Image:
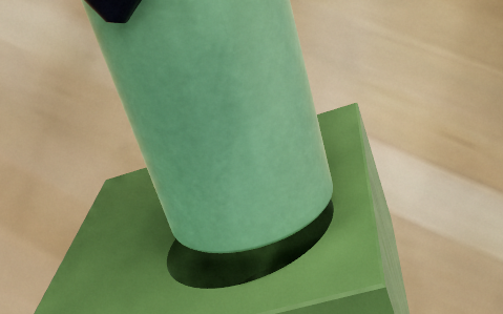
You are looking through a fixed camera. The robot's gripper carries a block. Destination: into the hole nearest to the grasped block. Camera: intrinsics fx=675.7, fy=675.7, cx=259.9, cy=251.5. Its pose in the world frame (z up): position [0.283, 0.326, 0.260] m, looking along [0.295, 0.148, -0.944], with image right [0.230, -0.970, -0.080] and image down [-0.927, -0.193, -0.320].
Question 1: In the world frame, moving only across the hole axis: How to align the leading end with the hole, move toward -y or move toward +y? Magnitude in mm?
+y, 2 mm
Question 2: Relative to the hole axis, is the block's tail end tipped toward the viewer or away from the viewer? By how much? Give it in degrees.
Toward, 2 degrees
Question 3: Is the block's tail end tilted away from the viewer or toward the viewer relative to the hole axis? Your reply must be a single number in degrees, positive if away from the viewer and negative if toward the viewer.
-2
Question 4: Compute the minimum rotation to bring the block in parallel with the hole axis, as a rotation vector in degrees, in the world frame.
[-4, 0, 3]
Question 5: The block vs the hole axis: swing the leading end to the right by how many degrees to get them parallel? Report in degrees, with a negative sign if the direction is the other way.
4
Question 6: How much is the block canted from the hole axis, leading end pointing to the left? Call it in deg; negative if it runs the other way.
4
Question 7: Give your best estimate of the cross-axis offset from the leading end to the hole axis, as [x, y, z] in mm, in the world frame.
[-2.2, 2.1, 0.4]
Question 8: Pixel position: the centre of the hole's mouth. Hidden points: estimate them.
[248, 231]
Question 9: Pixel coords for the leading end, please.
[251, 206]
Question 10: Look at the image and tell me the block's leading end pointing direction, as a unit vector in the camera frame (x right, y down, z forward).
[0.26, 0.80, 0.53]
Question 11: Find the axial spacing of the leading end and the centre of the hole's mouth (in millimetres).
5 mm
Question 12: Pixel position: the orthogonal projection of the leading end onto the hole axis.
[240, 213]
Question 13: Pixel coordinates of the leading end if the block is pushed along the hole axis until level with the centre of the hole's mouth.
[259, 225]
